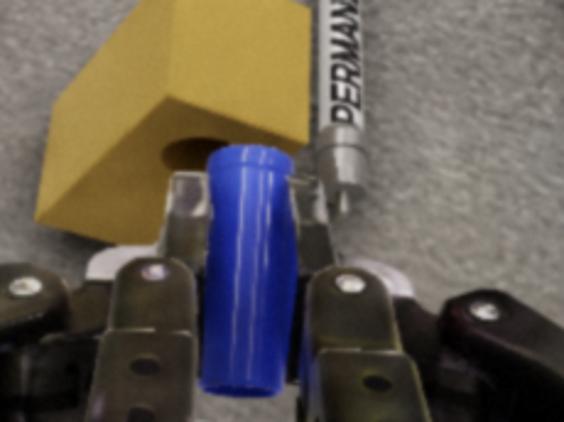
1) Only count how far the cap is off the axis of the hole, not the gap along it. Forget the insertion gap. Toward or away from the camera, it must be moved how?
Away from the camera

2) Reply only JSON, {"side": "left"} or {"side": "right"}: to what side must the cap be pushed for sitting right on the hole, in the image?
{"side": "left"}

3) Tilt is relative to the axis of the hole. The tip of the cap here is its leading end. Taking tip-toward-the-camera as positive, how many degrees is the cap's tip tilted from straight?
6.5 degrees

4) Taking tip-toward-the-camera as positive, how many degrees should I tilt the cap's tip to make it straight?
-6.5 degrees
